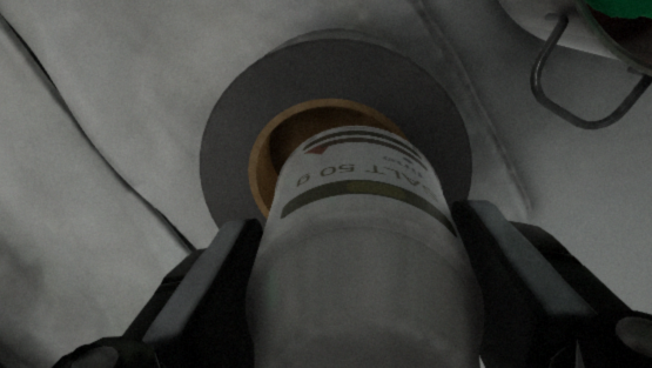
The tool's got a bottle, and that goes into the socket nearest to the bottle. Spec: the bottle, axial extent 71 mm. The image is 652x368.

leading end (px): (357, 202)
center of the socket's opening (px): (332, 179)
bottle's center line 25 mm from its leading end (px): (359, 246)
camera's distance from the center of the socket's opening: 13.9 cm
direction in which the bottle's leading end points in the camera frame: [0.08, -0.28, 0.96]
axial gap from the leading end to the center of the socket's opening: 21.1 mm
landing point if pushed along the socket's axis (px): (355, 173)

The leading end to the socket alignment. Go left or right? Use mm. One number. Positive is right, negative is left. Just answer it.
-7.4

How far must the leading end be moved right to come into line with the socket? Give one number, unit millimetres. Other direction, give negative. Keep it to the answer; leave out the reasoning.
-7.4

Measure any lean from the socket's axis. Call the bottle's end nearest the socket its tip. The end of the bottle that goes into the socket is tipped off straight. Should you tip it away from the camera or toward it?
toward

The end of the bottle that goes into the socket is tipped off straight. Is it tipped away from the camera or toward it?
away

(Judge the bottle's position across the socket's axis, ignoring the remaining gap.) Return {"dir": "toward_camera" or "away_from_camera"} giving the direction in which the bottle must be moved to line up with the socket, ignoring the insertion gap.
{"dir": "away_from_camera"}
